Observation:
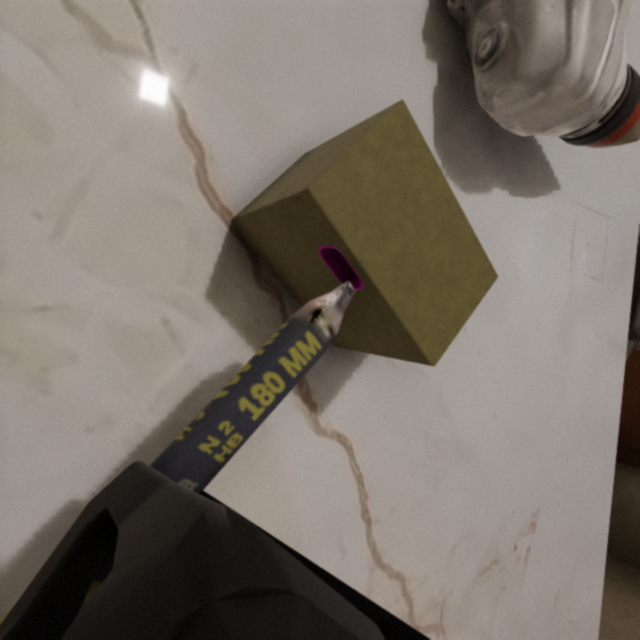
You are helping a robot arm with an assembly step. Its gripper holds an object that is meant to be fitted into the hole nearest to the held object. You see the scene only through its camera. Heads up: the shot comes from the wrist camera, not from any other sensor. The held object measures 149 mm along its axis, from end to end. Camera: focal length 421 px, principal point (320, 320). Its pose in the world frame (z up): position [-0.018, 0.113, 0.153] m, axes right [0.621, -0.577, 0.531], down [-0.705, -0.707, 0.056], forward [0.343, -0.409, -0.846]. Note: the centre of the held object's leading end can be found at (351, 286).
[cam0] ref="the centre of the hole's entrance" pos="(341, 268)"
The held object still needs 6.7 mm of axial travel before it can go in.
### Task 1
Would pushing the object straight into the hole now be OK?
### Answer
Not yet. Move the object 5.7 mm left and 9.3 mm away from the camera. Then push it straight in.
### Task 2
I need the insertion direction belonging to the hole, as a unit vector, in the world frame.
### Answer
[1.00, 0.00, 0.00]
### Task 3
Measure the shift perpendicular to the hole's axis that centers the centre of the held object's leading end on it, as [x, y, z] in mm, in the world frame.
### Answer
[0.0, 1.4, -10.8]
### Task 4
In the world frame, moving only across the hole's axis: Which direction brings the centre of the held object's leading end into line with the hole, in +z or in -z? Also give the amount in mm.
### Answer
-z, 10.8 mm
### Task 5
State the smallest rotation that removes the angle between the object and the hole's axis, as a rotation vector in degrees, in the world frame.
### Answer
[0, 2, 0]
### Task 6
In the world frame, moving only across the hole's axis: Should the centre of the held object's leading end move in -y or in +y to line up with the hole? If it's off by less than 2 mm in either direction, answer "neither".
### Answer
neither
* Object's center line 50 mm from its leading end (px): (223, 426)
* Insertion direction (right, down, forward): [0.62, -0.71, 0.34]
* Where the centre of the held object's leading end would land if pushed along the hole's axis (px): (365, 270)
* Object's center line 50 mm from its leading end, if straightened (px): (226, 428)
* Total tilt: 2°
